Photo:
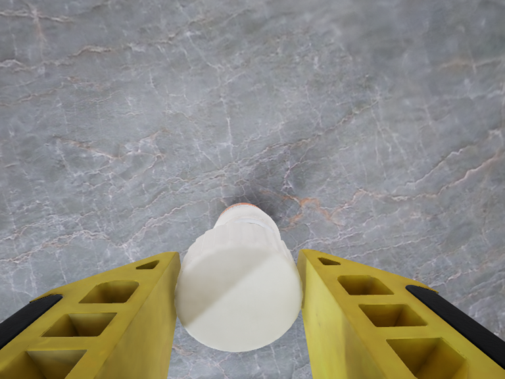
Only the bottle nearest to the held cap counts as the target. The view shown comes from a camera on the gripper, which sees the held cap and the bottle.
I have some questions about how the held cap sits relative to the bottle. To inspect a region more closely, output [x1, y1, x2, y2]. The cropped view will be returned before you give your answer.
[150, 159, 370, 379]
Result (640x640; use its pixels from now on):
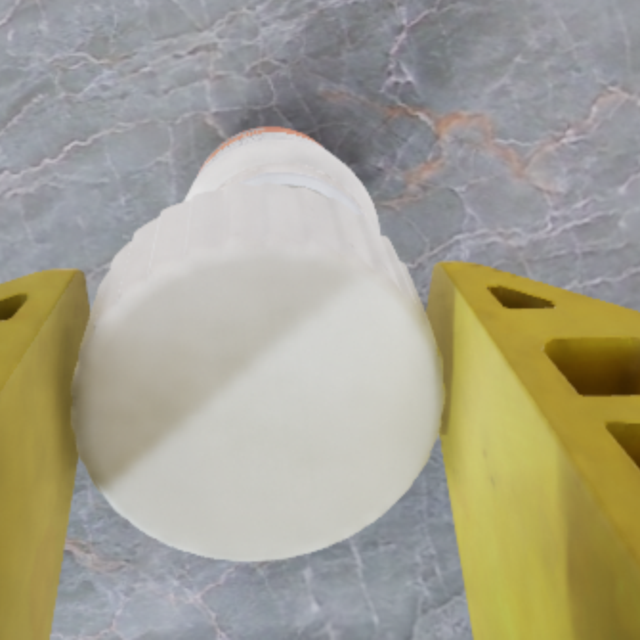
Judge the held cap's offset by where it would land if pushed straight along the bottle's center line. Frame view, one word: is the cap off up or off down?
up
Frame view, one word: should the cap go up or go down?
down
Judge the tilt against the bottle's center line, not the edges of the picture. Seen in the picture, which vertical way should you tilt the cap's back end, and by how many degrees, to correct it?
Up, 14.8°
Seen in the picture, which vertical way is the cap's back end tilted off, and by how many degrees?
Down, 14.8°
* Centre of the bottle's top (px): [283, 269]
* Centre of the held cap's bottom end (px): [257, 335]
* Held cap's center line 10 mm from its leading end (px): [260, 385]
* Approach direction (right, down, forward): [-0.06, 0.00, 1.00]
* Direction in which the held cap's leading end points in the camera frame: [-0.08, -0.26, 0.96]
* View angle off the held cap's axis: 32.7°
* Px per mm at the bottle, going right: 5.5
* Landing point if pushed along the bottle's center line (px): [256, 260]
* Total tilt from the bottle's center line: 14.8°
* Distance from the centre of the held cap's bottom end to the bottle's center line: 5.3 mm
